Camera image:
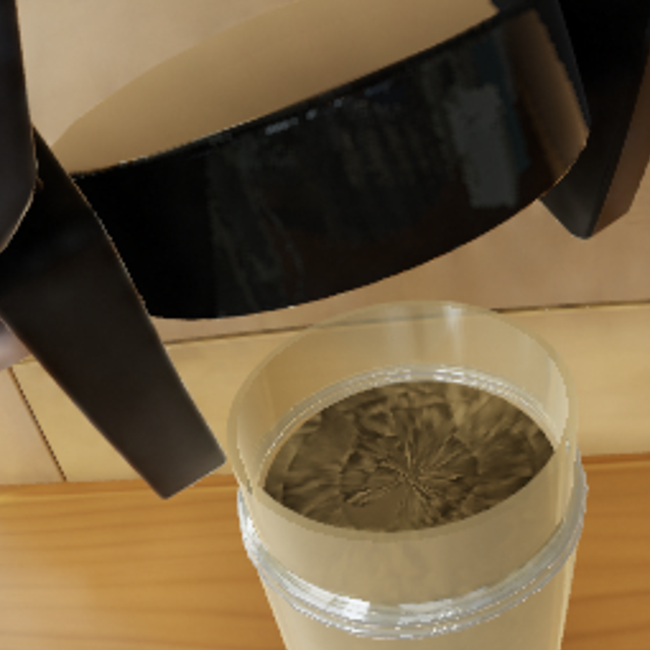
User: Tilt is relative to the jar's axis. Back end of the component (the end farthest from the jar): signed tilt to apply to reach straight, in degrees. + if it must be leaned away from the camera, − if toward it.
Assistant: -2°
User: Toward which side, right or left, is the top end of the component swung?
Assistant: left
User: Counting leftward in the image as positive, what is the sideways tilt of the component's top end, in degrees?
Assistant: 9°
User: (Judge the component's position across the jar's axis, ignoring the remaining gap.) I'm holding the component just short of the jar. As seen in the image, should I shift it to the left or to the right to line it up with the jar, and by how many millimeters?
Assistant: To the right, 2.1 mm
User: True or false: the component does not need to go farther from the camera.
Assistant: False
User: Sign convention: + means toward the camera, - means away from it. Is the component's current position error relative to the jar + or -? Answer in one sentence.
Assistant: The error is +.
